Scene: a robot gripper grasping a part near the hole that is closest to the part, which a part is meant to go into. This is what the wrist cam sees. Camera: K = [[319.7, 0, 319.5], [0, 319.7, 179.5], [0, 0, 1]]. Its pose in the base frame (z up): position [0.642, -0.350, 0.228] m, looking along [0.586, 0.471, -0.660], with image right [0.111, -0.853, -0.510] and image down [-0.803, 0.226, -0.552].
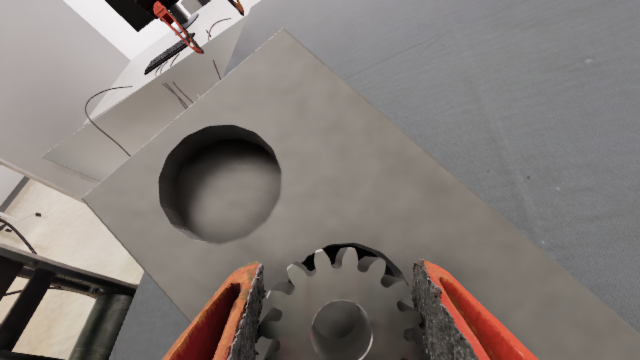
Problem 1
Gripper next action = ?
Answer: Shift the part 5 mm right. Then slide it straight in.

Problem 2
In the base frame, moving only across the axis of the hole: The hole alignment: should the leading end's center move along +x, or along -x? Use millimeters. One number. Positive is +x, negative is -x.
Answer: 0

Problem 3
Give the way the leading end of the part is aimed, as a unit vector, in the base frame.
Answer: [0.39, 0.53, -0.75]

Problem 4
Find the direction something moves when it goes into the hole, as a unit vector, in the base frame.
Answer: [0.37, 0.52, -0.77]

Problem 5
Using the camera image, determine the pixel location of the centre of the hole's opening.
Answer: (348, 310)

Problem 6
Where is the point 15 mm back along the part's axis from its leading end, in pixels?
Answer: (338, 323)

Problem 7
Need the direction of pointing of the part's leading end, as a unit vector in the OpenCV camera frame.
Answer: [-0.02, 0.22, 0.98]

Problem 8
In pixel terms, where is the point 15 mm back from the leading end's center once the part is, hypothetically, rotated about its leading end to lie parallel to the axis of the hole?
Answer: (338, 322)

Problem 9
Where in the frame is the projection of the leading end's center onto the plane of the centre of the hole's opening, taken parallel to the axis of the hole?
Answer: (333, 310)
